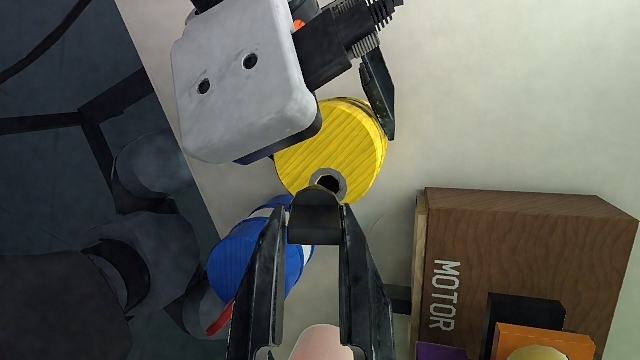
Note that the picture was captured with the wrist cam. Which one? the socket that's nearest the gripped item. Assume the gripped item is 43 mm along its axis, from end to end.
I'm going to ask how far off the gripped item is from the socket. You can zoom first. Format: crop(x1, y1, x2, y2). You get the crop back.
crop(260, 140, 360, 240)
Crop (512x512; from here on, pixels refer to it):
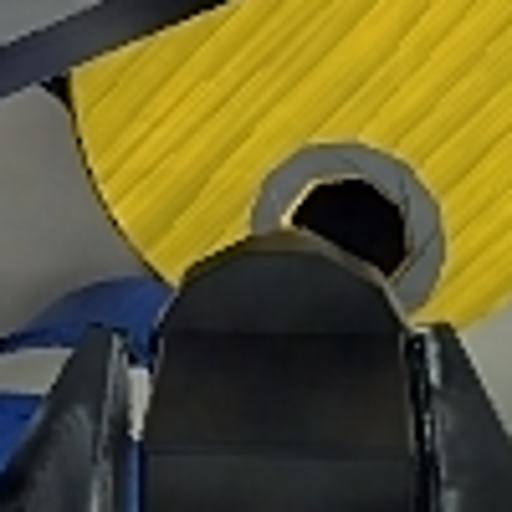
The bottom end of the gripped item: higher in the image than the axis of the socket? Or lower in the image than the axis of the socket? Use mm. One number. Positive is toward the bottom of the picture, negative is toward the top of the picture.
-4.1
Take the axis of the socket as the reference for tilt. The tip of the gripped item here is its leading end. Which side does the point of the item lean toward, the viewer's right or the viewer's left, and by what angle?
The viewer's left, 14°
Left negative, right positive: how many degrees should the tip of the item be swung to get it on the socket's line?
14°
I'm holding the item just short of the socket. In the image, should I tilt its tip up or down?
Down
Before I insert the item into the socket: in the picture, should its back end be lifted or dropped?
Lifted
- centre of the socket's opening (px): [346, 239]
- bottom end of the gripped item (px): [286, 272]
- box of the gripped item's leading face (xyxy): [232, 221, 340, 321]
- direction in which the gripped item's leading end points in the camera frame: [0.01, -0.33, 0.94]
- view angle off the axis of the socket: 22°
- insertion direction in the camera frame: [0.25, -0.28, 0.93]
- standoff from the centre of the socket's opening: 24.0 mm
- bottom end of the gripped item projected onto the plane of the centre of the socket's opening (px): [344, 203]
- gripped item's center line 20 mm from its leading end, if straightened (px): [224, 346]
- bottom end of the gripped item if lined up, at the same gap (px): [289, 312]
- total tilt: 14°
